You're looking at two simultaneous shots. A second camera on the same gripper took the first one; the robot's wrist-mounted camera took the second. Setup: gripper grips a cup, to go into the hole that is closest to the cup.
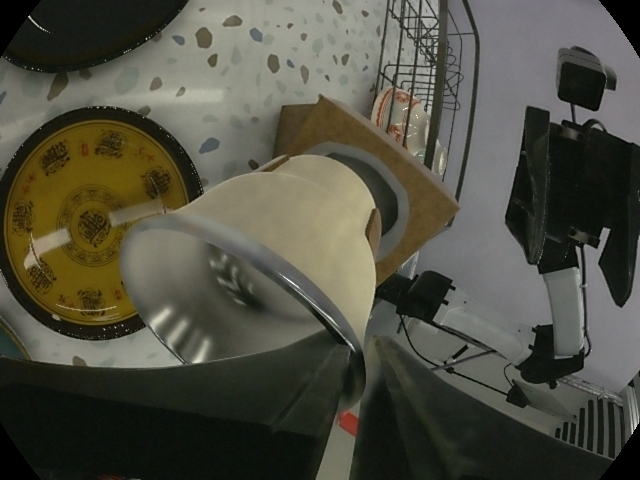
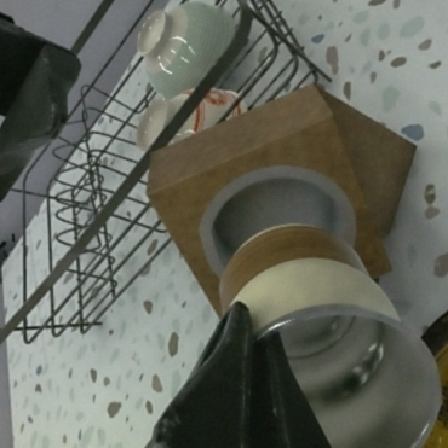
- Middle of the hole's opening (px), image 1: (340, 208)
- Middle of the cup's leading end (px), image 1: (314, 216)
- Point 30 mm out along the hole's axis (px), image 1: (323, 225)
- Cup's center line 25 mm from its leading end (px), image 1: (296, 240)
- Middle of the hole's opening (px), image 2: (278, 237)
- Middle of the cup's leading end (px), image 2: (290, 284)
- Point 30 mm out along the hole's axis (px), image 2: (287, 272)
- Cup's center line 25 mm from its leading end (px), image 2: (299, 313)
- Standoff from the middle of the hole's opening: 30.9 mm
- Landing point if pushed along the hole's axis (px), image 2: (280, 248)
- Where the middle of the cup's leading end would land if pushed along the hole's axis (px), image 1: (333, 200)

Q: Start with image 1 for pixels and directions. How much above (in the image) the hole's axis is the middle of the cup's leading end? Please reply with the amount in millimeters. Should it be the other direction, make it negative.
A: 4.7

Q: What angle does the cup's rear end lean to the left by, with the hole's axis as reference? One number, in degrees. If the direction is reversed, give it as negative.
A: -4.6

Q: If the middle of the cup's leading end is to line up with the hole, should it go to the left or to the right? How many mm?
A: 4.7 mm right

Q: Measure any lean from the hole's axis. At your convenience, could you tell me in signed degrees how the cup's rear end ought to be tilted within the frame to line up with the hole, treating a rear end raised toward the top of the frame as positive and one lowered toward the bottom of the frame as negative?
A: +6.1°

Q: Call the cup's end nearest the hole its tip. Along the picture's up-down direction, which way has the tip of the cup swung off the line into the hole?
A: Upward
